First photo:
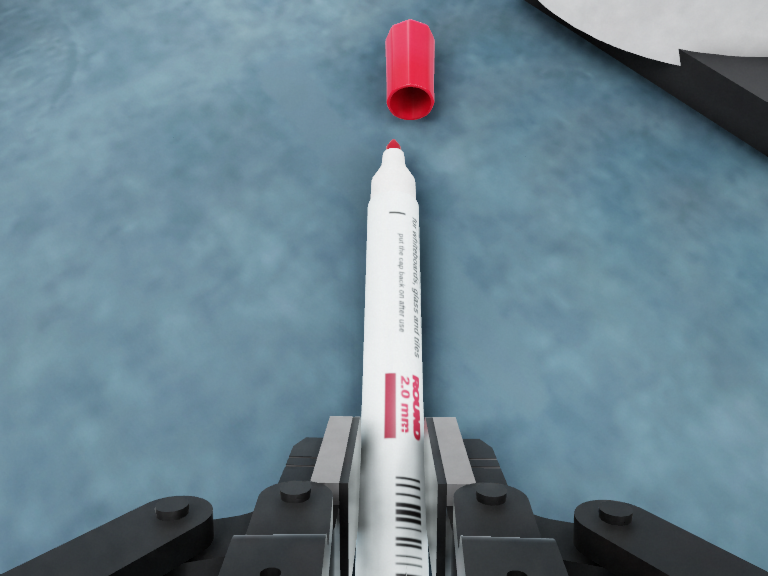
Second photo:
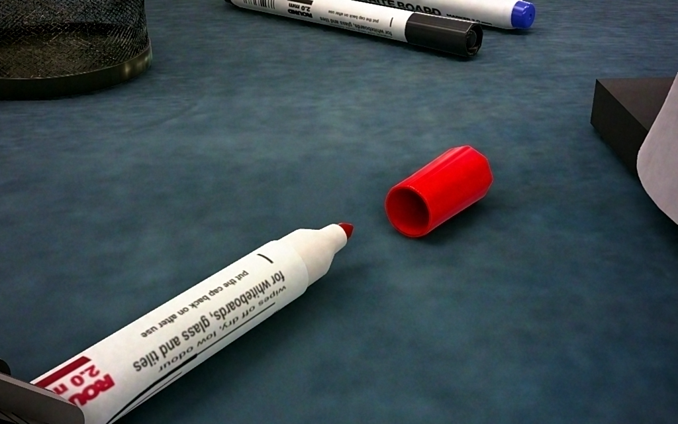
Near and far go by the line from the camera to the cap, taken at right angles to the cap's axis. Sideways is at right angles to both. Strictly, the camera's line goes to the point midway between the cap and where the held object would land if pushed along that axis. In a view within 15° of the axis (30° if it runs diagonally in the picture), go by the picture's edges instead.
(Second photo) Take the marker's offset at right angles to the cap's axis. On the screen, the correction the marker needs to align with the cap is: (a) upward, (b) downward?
(b) downward

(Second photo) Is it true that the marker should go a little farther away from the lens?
No

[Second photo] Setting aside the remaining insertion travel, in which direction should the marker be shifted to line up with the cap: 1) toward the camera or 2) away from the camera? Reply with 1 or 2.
1
